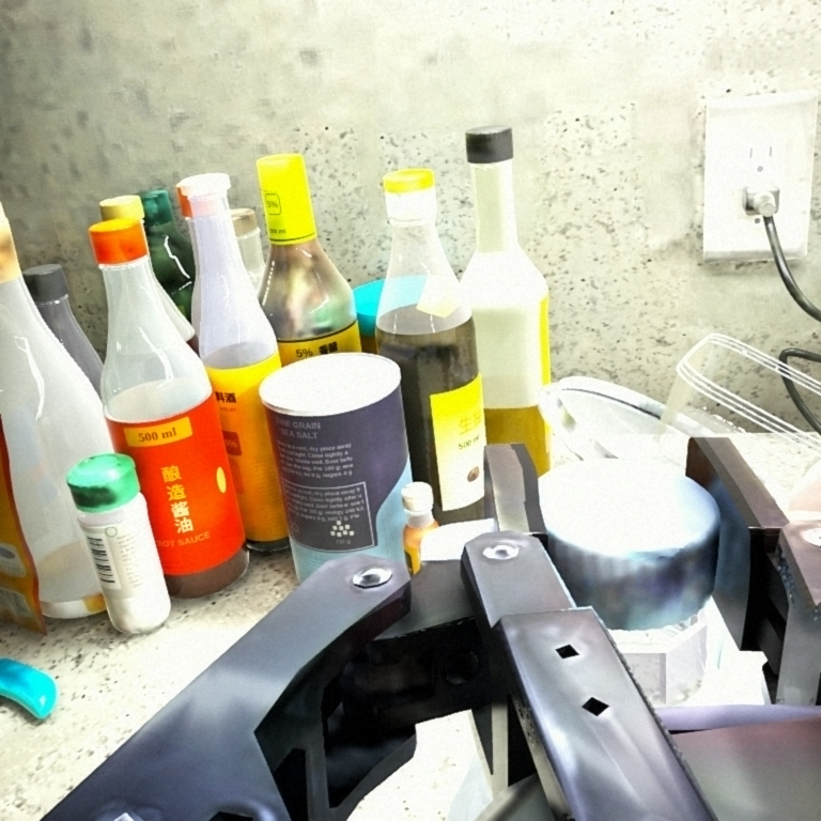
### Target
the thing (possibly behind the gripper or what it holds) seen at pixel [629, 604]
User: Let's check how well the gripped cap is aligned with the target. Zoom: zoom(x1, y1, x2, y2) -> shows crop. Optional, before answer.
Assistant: zoom(440, 360, 750, 670)
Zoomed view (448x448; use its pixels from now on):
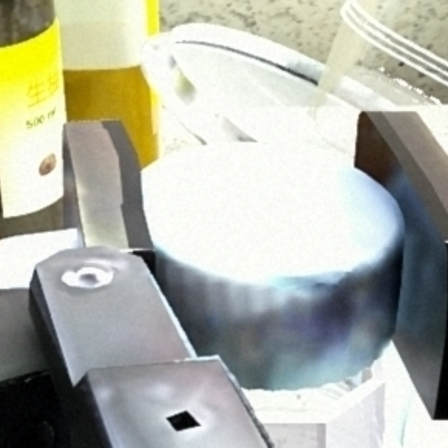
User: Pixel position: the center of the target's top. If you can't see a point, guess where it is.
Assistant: (272, 352)
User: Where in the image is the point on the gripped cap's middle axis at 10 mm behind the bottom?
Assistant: (258, 236)
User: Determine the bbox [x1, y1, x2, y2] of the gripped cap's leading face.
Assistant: [116, 235, 394, 394]
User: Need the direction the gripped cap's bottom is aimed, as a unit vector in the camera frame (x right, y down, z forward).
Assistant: [0.04, 0.91, 0.42]
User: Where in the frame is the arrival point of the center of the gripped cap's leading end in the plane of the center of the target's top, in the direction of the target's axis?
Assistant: (254, 352)
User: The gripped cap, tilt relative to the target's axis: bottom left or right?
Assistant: left
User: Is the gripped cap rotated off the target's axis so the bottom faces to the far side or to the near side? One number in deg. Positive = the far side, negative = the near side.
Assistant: -1
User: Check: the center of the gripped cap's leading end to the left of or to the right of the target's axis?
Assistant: left
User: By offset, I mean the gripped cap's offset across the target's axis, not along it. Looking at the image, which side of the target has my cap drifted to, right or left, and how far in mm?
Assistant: Left, 2.2 mm
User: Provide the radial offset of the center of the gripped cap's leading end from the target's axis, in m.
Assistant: 0.0022
